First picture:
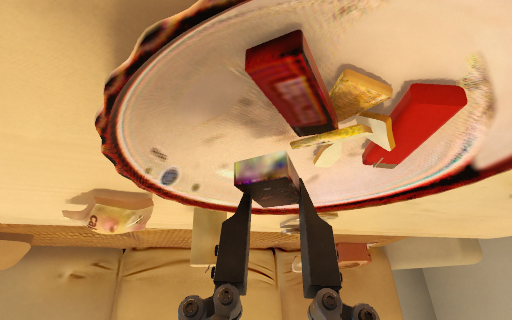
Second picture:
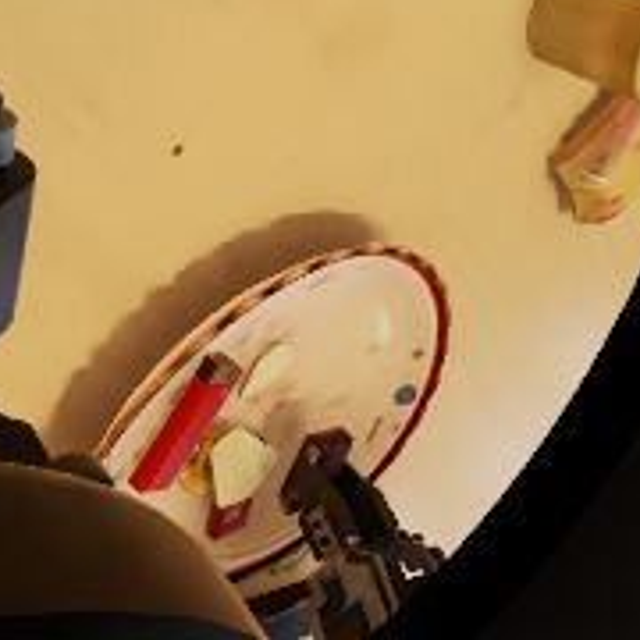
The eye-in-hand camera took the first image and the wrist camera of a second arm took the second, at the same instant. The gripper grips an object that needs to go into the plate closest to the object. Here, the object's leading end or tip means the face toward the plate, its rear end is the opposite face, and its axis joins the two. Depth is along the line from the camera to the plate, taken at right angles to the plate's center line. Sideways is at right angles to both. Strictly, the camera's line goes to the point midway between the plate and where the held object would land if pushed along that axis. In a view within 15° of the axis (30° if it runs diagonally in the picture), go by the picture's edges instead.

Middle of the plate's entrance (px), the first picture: [321, 168]
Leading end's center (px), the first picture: [270, 173]
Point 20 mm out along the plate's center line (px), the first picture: [326, 201]
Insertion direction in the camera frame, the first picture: [-0.04, -0.90, 0.43]
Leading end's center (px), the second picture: [310, 463]
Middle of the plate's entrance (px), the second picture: [277, 445]
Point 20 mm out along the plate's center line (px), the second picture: [297, 468]
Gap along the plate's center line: 4.9 mm
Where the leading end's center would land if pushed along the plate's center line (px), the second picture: [305, 458]
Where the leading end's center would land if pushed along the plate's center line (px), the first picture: [270, 165]

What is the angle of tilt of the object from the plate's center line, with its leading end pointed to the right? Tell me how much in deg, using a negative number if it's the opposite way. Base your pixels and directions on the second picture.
0.5

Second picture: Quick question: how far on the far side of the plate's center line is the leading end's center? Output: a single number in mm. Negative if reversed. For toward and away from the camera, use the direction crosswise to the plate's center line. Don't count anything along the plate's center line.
30.8

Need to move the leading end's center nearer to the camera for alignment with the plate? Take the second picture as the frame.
Yes
